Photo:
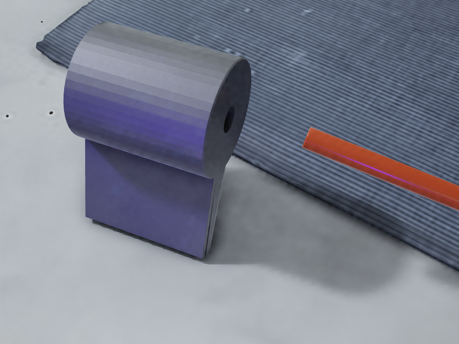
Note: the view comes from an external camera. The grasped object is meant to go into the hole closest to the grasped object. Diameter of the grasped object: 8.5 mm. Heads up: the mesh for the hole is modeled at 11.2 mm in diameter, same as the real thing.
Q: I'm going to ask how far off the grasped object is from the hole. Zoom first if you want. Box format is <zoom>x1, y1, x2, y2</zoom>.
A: <zoom>200, 20, 400, 220</zoom>
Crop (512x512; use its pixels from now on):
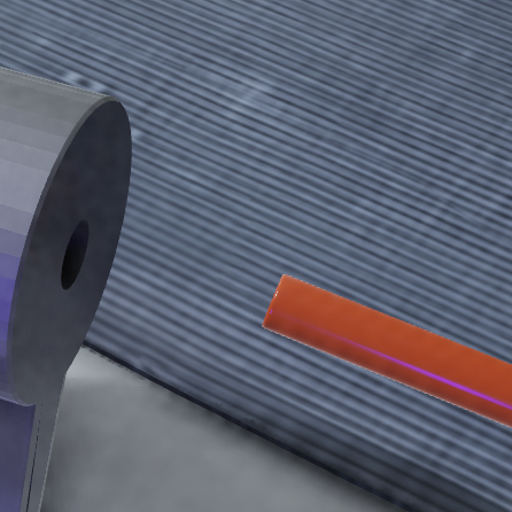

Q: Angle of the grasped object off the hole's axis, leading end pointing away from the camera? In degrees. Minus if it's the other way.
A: -7

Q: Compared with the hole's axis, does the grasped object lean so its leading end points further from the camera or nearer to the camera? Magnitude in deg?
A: Nearer, 7°

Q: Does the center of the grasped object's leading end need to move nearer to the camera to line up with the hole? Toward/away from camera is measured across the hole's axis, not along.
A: No

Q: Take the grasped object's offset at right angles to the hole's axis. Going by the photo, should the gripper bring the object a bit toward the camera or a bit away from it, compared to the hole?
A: A bit away from the camera, 2 mm.

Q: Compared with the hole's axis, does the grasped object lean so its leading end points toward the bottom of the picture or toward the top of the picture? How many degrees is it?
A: Up, 5°

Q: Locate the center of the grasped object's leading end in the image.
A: (272, 300)

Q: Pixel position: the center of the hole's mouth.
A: (75, 254)

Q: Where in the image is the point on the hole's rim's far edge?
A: (84, 257)

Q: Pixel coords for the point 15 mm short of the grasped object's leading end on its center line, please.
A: (368, 338)

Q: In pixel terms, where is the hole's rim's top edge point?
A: (85, 219)

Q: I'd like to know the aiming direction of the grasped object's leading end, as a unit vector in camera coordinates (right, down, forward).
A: [-0.92, -0.38, 0.12]

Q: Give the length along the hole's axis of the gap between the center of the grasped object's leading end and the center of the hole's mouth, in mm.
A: 31 mm

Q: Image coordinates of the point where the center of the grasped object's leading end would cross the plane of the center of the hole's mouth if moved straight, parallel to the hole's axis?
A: (75, 242)

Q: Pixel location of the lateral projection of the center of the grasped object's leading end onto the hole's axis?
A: (270, 312)
